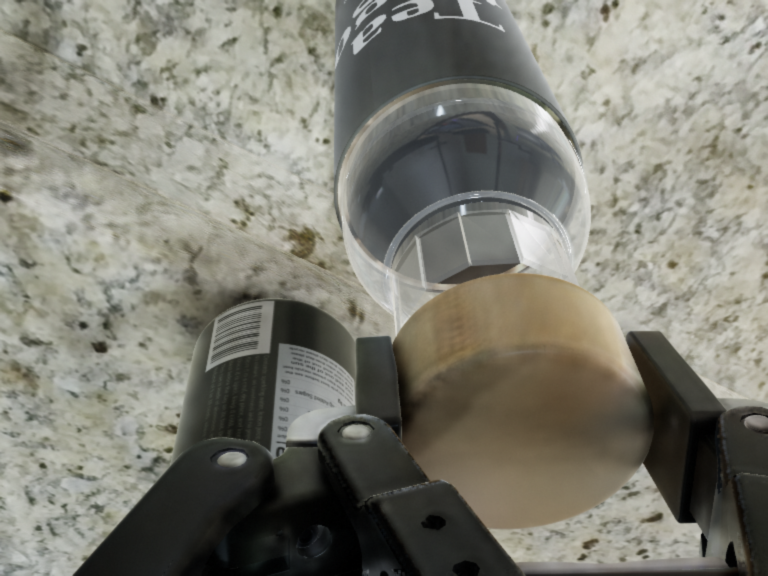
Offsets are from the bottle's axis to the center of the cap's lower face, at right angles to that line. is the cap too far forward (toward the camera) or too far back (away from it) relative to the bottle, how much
too far forward, 2.1 mm
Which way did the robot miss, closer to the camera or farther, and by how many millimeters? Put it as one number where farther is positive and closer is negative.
-2.1 mm
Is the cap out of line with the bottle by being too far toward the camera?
Yes
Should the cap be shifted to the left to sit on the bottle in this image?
Yes
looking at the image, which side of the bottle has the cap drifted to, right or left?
right
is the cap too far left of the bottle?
no
